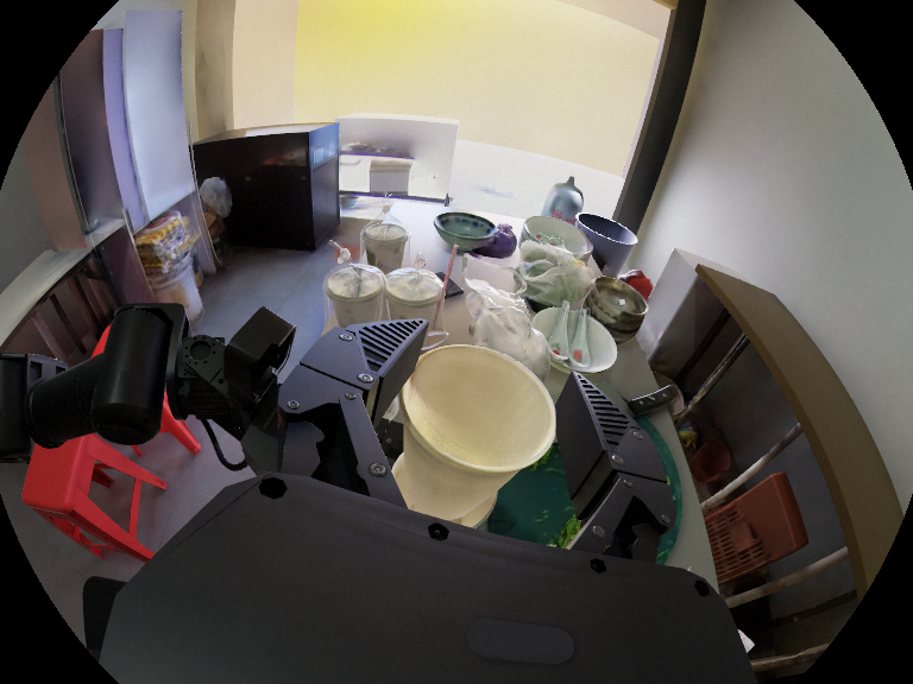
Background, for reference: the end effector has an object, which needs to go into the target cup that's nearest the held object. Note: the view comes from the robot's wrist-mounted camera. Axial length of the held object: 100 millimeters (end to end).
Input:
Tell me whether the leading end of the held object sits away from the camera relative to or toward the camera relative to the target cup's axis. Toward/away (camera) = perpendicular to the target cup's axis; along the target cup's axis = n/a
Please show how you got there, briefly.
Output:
Leading end at (442, 486), target cup at (444, 483)
Gap along the axis ≈ 3.9 mm
Pushed straight in, it lands at (442, 488)
Its miss has a component of 5.1 px toward the camera
Scale that way ≈ 1.25 px/mm
Offset = 5.1 / 1.25 = 4.1 mm
So: toward
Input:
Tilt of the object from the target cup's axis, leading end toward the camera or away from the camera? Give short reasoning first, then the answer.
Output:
If it were straight, the object would be seen about 22° from end-on
It's seen about 28° from end-on
Its rear end leans 28 - 22 = 6° away from the camera, so its leading end points toward the camera
So: toward
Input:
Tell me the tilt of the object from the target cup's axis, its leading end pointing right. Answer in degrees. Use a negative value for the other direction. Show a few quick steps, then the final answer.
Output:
Leading end at (442, 486)
50 mm back along its center line: (459, 451)
If it were straight, that would be at (451, 456)
The difference has a component of 6.0 px right
At about 1.71 px/mm, that's 6.0 / 1.71 = 3.5 mm
Its rear end leans asin(3.5 / 50) = 4° that way, so its leading end points left
So: -4
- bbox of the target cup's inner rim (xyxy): [391, 439, 494, 533]
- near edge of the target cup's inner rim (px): (430, 531)
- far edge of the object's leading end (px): (451, 457)
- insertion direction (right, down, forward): [-0.13, 0.72, 0.68]
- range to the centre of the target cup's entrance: 24.7 cm
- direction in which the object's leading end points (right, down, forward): [-0.22, 0.76, 0.62]
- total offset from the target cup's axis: 4.1 mm
